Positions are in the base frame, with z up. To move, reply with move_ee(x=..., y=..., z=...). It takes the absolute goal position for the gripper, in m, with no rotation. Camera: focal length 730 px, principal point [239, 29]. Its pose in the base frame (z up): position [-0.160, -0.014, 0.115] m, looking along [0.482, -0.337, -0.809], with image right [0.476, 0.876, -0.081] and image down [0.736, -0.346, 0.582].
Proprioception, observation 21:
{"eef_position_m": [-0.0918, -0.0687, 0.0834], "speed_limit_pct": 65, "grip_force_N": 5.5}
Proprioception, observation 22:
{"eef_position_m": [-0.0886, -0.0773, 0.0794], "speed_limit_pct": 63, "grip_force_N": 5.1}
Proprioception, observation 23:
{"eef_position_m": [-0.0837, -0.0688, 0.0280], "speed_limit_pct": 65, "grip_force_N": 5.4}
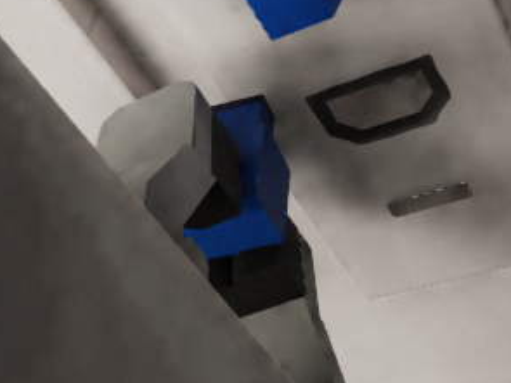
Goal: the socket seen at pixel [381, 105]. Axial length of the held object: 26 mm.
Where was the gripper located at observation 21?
[-0.0918, -0.0687, 0.0834]
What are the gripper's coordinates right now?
[-0.0837, -0.0688, 0.0280]
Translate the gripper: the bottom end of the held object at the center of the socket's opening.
move_ee(x=-0.0746, y=-0.0426, z=0.0271)
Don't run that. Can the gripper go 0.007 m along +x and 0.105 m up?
move_ee(x=-0.0767, y=-0.0688, z=0.1330)
